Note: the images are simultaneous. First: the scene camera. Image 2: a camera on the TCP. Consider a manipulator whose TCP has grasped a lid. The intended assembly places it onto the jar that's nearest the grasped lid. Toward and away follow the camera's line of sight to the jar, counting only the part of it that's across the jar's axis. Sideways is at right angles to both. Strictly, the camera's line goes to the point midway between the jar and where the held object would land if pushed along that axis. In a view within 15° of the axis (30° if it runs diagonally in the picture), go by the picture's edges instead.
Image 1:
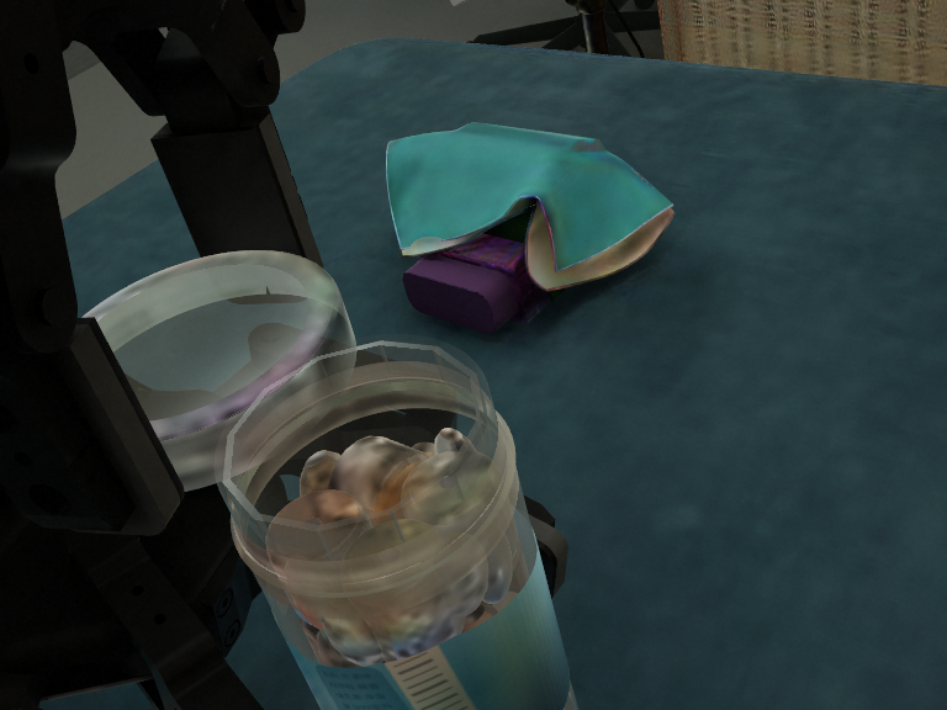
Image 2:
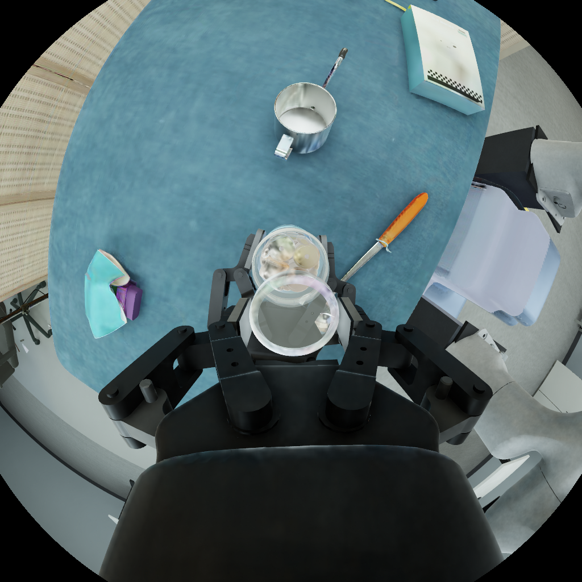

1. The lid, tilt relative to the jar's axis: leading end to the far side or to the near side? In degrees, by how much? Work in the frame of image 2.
0.4 degrees to the far side
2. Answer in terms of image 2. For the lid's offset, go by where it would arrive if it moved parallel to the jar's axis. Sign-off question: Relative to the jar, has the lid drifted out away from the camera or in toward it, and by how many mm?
Out away from the camera, 24.3 mm
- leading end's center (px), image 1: (207, 384)
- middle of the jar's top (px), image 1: (350, 428)
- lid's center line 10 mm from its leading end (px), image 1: (187, 341)
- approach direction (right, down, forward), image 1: [0.22, 0.77, 0.60]
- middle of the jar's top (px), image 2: (291, 270)
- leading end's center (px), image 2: (294, 311)
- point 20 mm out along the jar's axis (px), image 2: (292, 279)
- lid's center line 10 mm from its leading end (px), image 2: (294, 318)
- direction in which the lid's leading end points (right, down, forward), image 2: [-0.01, -0.32, 0.95]
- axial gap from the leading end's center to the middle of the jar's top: 11.7 mm
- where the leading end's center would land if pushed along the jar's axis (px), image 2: (293, 305)
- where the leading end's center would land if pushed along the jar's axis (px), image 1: (230, 431)
